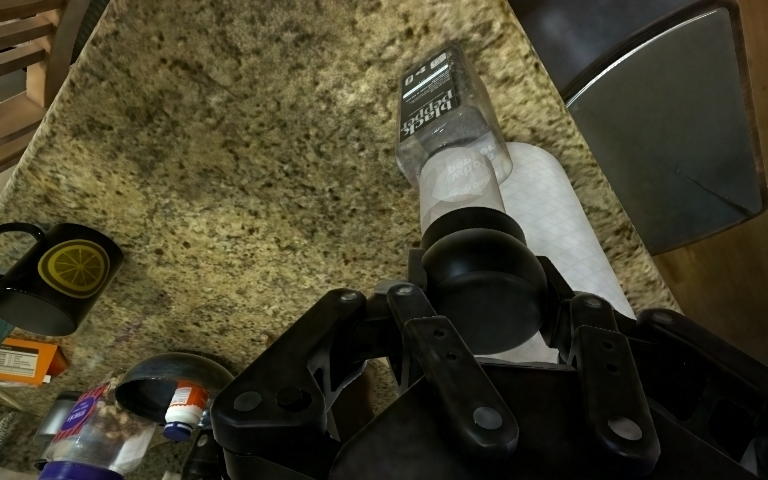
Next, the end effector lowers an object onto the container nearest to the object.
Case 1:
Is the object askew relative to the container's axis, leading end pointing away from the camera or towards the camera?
Away
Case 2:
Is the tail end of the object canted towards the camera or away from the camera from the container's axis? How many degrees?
6° towards
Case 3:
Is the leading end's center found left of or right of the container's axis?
Right
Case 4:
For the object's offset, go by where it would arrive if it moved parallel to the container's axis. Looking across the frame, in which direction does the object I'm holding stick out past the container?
To the right.
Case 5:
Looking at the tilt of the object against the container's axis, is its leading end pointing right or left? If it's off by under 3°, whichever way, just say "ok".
ok
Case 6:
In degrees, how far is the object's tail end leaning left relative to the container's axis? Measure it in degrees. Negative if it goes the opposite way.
+1
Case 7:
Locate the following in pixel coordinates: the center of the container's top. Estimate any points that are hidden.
[463, 228]
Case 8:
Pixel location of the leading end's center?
[471, 249]
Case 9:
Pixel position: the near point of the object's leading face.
[465, 206]
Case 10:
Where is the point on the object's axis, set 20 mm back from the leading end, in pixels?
[475, 279]
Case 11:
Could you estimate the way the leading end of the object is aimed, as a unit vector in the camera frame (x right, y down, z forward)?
[0.09, -0.61, 0.79]
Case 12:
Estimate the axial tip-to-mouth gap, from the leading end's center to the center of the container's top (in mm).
14.7
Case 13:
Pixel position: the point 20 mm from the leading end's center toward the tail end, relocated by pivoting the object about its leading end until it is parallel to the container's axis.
[477, 283]
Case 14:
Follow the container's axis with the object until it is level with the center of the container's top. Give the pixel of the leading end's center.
[468, 228]
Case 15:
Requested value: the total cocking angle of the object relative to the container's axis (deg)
6
